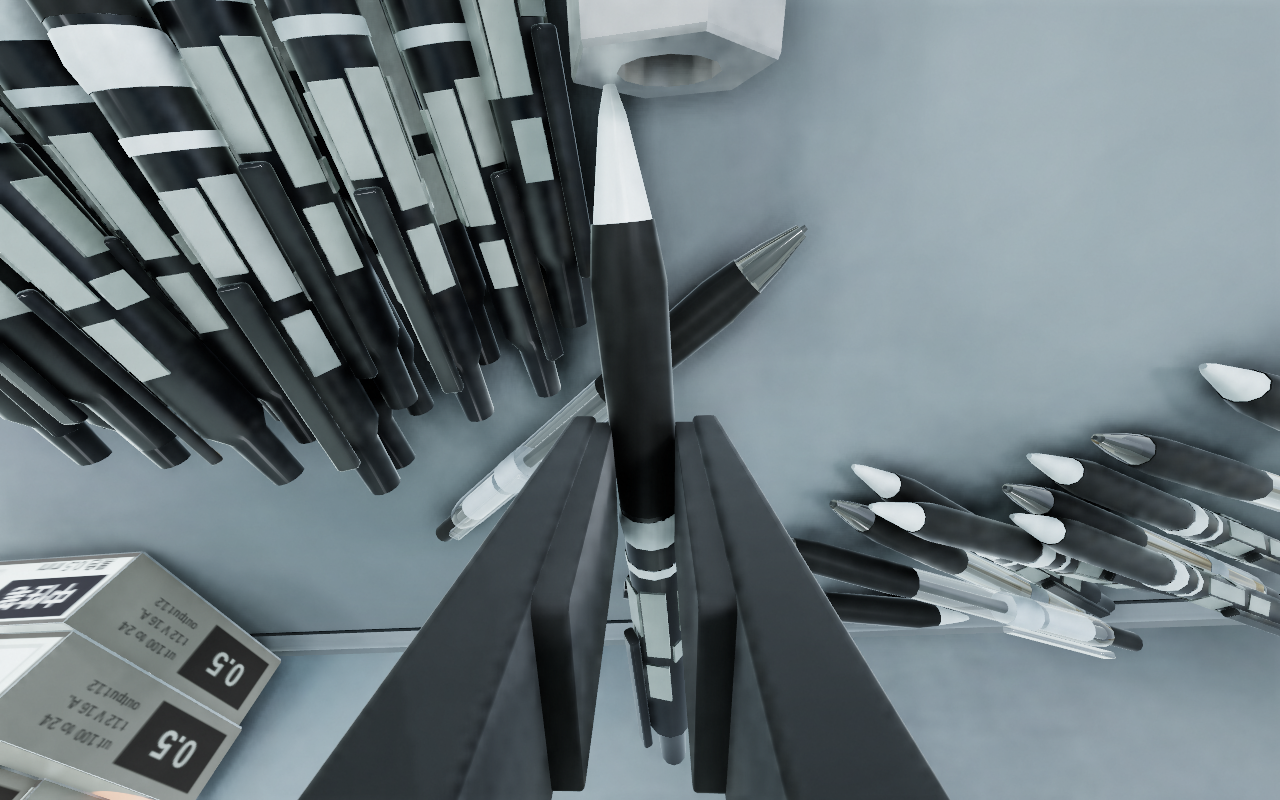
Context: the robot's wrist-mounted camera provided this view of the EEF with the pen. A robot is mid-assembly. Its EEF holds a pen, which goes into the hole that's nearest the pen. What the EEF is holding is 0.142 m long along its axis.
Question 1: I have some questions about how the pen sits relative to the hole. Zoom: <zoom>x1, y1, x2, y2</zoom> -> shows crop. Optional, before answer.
<zoom>380, 0, 830, 450</zoom>
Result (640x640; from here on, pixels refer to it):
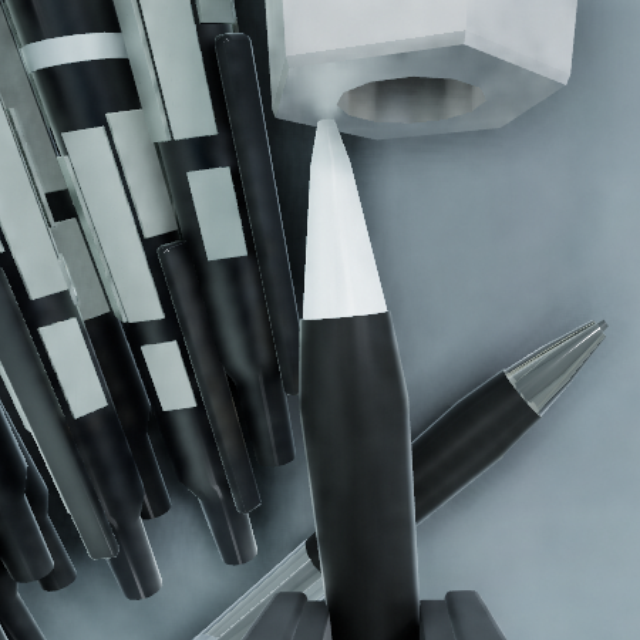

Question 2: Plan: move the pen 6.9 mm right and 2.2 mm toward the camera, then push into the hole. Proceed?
No. Swing the pen's back end 4 degrees left, pivoting on its leading end. Then make that move, and push it straight in.

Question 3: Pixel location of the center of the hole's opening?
(410,102)

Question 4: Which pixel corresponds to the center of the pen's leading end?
(326,121)

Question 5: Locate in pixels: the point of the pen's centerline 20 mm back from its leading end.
(350,370)

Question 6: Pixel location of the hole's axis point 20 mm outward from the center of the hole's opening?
(408,365)

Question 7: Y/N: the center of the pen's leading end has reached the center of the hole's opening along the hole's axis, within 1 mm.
Yes

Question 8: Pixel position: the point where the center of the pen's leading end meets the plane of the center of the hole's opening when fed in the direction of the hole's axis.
(325,112)

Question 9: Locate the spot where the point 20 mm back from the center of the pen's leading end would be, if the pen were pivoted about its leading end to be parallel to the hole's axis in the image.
(335,371)
